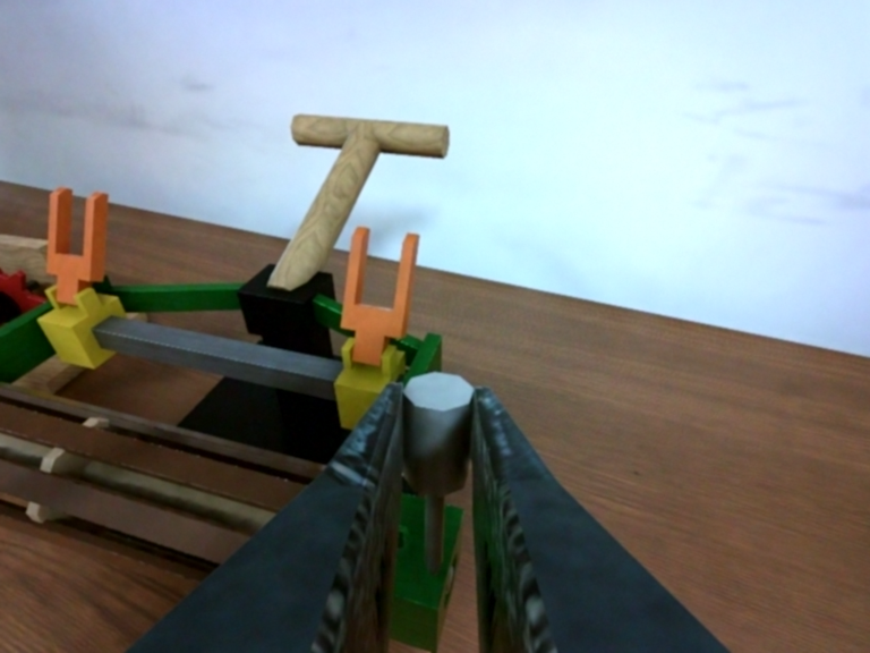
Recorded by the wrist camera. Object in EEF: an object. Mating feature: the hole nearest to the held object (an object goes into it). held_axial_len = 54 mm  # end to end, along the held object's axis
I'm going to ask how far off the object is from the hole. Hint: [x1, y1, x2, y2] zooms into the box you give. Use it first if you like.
[340, 440, 540, 640]
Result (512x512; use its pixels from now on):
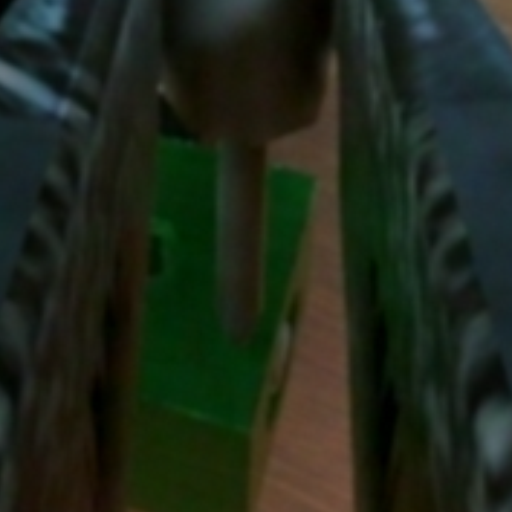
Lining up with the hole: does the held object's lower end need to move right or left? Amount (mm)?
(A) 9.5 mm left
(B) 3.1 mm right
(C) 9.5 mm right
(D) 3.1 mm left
A
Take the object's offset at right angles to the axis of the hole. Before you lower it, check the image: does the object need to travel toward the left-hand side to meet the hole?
Yes
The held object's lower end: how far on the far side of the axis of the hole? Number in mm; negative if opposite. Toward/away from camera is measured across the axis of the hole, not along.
-10.8
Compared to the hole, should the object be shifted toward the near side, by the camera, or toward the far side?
Toward the far side, 10.8 mm.
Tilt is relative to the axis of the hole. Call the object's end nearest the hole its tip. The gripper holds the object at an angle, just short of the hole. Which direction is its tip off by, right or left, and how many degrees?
Left, 2 degrees
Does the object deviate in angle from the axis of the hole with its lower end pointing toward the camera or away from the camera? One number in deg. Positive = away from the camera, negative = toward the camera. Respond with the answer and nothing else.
-12
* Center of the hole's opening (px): [141, 250]
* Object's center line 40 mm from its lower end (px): [248, 12]
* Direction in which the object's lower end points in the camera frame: [-0.02, 0.91, 0.41]
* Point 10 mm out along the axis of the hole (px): [137, 197]
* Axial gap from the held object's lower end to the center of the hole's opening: 1.5 mm
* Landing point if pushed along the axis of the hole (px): [237, 347]
